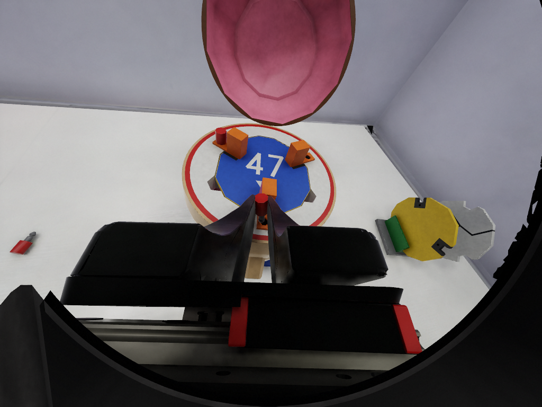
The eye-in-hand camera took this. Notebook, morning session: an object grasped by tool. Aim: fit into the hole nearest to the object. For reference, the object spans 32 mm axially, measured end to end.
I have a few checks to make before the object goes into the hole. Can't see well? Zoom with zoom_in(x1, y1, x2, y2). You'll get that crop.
zoom_in(200, 170, 300, 270)
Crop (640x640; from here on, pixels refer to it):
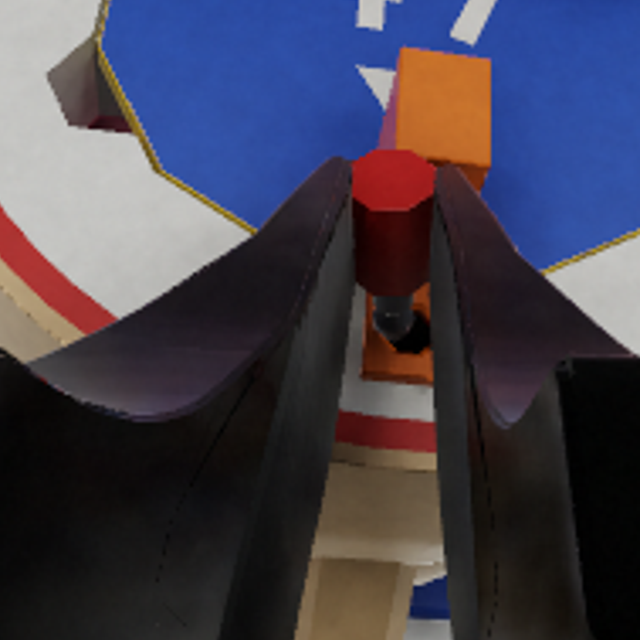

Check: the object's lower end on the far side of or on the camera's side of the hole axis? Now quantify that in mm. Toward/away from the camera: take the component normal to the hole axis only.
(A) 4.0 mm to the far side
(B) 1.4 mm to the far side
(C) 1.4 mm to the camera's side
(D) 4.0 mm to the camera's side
D

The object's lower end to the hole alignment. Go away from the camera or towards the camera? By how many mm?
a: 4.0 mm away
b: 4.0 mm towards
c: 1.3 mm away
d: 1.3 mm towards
a

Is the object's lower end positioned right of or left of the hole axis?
left

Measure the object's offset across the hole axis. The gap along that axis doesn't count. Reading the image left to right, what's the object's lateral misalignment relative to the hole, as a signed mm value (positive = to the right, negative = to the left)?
-1.9 mm

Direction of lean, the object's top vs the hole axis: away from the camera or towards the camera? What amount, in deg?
10.9° away

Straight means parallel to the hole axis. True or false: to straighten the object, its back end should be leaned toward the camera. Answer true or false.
true

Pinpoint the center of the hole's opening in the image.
x=410, y=328

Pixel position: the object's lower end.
x=393, y=336

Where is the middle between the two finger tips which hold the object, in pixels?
x=391, y=151

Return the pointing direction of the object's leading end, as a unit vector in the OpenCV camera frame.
[-0.03, 0.73, 0.68]

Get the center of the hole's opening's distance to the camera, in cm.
17.3 cm

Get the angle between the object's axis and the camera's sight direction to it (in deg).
40.6

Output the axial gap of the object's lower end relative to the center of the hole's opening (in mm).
3.3

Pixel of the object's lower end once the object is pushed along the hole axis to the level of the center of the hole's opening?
x=390, y=346

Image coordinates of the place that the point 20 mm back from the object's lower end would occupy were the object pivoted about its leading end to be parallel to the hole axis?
x=417, y=271

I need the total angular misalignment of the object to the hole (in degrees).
17.3
